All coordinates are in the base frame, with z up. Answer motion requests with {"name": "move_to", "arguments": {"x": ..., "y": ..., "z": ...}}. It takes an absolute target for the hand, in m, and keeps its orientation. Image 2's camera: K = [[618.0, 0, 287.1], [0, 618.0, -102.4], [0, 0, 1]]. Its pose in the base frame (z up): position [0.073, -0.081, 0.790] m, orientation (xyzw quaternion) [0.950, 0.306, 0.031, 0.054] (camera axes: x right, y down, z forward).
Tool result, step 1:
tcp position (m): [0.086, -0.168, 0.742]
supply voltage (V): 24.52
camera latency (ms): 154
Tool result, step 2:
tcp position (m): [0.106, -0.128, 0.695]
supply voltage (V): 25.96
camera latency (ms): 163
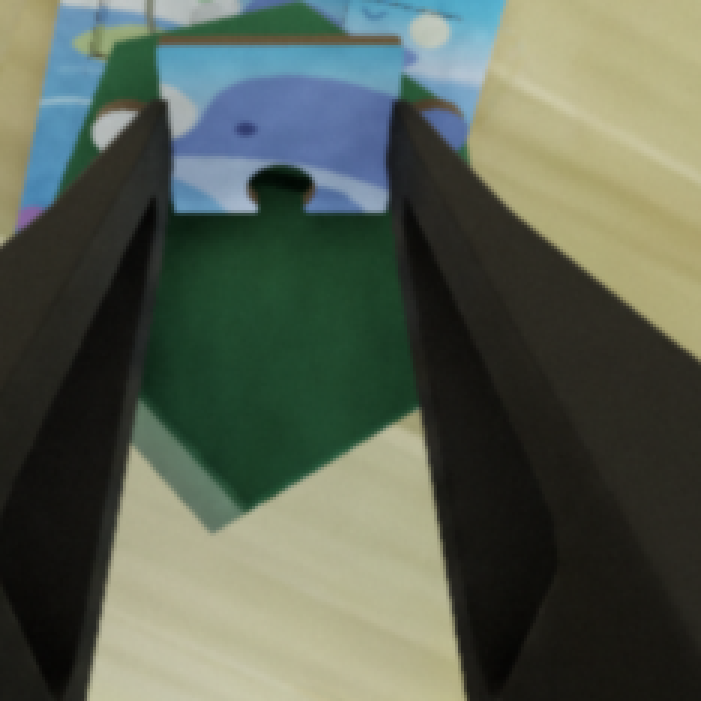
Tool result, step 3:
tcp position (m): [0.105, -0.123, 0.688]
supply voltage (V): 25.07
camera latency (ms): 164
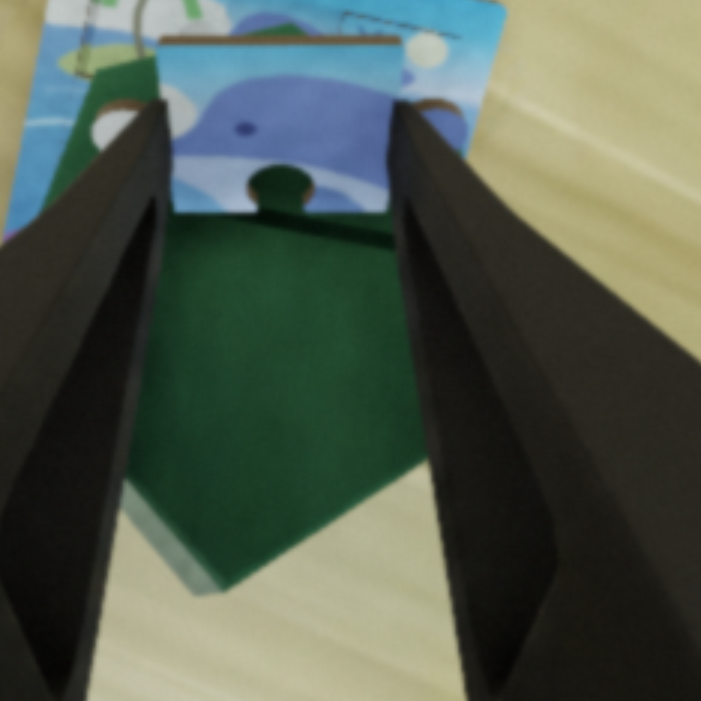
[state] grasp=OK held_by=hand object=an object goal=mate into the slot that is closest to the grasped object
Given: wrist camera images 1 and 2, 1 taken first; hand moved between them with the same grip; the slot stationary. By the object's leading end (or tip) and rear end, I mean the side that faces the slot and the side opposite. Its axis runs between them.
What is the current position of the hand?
[0.105, -0.123, 0.688]

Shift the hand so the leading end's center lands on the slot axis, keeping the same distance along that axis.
{"name": "move_to", "arguments": {"x": 0.104, "y": -0.121, "z": 0.685}}

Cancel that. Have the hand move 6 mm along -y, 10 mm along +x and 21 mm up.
{"name": "move_to", "arguments": {"x": 0.115, "y": -0.129, "z": 0.709}}
